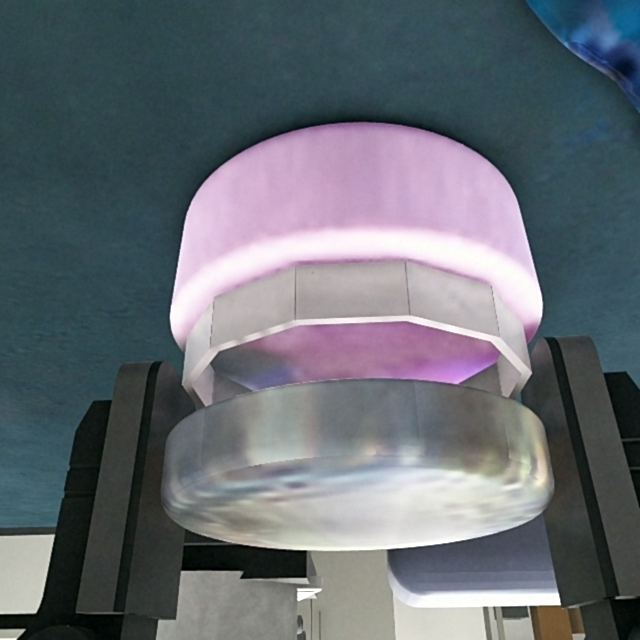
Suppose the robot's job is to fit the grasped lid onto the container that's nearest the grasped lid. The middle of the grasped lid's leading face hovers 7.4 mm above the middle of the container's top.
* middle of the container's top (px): [355, 396]
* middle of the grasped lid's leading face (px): [354, 452]
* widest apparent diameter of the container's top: 344 px
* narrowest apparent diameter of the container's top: 127 px
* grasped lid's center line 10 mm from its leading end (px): [357, 514]
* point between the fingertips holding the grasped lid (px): [351, 379]
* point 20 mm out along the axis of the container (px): [360, 525]
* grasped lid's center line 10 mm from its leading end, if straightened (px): [356, 515]
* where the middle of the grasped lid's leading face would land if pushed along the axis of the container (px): [352, 409]
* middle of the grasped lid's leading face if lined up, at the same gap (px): [356, 440]

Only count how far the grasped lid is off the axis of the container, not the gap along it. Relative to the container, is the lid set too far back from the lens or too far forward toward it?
Too far back from the lens, 6.1 mm.

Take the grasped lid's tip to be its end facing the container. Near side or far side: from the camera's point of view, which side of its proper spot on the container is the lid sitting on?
Far side

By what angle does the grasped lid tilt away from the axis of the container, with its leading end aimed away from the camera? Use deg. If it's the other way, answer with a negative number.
1
